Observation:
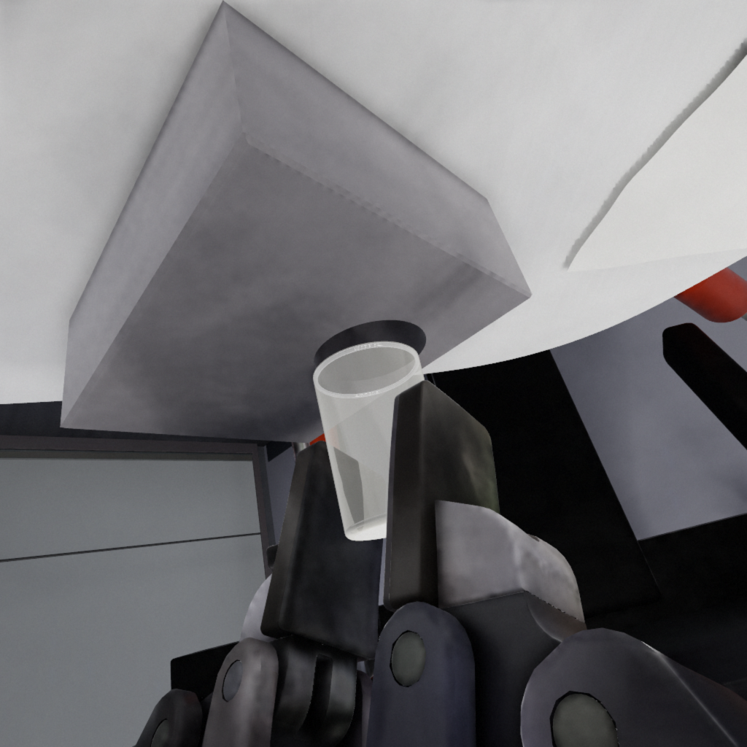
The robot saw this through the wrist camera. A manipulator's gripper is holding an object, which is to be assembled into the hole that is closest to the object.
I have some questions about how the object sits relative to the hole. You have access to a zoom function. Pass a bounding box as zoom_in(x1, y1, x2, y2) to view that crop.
zoom_in(250, 260, 500, 510)
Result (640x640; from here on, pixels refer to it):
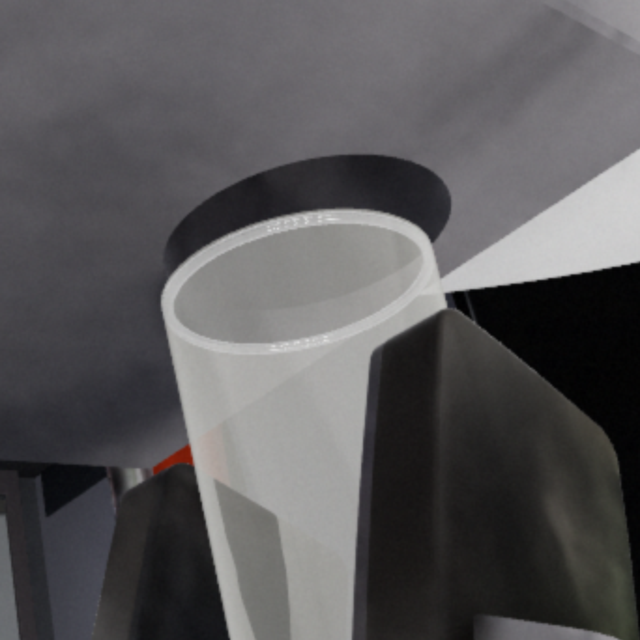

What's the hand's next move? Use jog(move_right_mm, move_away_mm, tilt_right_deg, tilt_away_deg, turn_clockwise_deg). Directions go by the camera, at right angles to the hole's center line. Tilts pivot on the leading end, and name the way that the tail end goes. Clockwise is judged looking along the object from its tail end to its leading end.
jog(1.8, -3.4, 1, 1, 0)

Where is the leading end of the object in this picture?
(298, 283)

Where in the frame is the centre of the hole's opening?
(309, 240)

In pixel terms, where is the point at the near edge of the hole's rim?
(290, 163)

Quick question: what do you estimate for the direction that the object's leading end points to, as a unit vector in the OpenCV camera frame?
[-0.21, -0.87, 0.45]

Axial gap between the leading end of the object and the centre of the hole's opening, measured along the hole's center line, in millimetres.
2 mm

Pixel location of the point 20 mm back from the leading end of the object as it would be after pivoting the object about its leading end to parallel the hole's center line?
(352, 501)

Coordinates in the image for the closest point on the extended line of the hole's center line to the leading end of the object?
(314, 261)

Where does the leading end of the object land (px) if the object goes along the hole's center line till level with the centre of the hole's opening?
(293, 262)
